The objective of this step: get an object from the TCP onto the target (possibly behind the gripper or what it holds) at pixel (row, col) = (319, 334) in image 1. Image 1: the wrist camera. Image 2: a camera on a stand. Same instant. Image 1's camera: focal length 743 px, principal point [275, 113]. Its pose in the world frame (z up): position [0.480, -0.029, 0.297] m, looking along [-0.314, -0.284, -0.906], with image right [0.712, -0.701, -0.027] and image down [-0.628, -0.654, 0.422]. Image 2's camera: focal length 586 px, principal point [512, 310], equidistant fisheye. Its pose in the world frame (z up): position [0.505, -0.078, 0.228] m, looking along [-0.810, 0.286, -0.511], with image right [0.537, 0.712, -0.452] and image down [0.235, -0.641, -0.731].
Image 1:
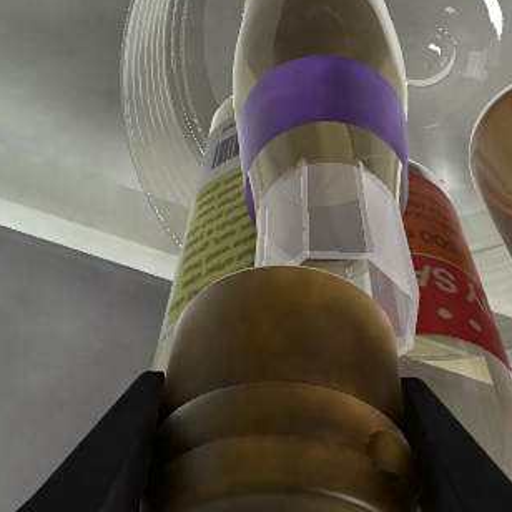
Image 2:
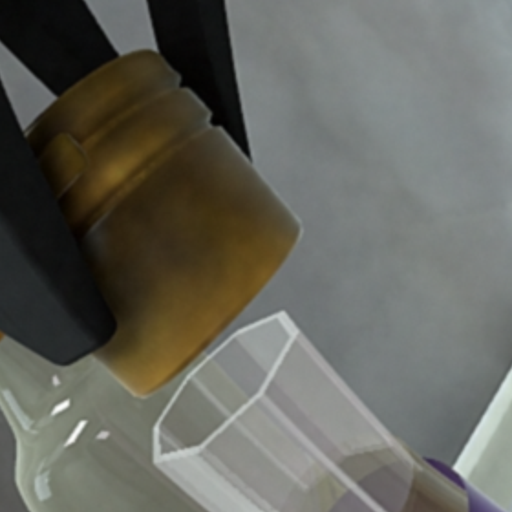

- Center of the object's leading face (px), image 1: [284, 344]
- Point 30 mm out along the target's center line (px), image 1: [344, 480]
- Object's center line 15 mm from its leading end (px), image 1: [281, 430]
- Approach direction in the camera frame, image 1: [0.03, -0.42, 0.91]
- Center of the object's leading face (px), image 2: [217, 308]
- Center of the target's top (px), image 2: [219, 382]
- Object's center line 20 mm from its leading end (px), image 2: [122, 203]
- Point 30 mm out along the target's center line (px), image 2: [74, 209]
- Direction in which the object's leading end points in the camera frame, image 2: [0.55, 0.70, 0.46]
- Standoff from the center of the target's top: 6.7 mm
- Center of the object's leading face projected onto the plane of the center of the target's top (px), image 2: [246, 342]
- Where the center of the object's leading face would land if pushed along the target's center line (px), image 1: [285, 315]
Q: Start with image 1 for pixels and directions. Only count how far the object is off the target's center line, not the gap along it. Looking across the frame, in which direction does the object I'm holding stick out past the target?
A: To the left.
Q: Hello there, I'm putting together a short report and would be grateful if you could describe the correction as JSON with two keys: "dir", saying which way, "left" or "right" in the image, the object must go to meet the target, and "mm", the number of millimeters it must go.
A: {"dir": "right", "mm": 7.9}
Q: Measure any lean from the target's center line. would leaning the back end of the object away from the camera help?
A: no
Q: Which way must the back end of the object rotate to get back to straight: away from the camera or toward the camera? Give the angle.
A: Toward the camera, 6°
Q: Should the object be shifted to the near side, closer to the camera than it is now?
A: No
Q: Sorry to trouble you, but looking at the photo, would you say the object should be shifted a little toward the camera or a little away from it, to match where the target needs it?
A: away
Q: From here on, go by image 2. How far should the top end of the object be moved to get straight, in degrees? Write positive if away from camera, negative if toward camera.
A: -5°
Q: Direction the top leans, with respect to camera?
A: Away from the camera.
